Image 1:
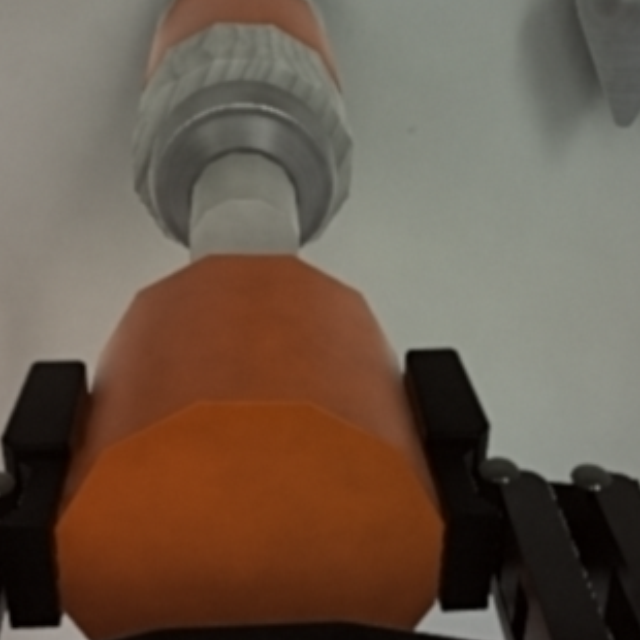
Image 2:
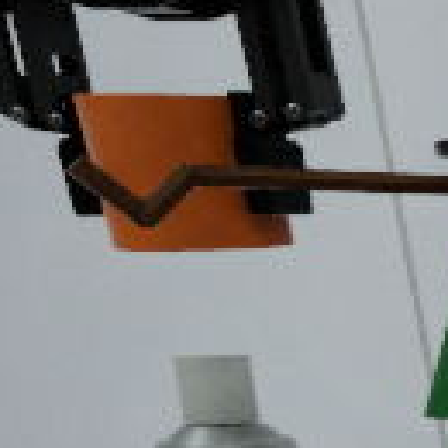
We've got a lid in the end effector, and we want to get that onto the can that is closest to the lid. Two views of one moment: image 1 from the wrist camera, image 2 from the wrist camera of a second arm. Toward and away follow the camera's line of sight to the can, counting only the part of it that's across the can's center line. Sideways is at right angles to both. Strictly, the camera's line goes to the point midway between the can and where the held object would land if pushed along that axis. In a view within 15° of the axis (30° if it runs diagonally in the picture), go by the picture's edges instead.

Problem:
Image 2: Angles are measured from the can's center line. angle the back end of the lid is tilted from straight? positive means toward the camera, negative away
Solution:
+5°
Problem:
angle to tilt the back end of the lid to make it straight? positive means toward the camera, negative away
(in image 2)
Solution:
-5°
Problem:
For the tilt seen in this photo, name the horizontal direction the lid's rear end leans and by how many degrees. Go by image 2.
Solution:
Left, 3°
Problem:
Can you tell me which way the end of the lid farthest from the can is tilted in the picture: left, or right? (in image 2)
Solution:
Left
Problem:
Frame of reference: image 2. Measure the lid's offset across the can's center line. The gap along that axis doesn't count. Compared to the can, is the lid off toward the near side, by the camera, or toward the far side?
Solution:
Toward the far side, 5.6 mm.
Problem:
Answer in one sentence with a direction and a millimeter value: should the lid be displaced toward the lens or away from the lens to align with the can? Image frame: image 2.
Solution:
It should be displaced 5.6 mm toward the lens.
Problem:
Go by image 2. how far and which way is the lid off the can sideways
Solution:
3.7 mm right
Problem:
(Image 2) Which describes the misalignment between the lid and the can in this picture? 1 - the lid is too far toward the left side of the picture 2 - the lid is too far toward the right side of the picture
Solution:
2
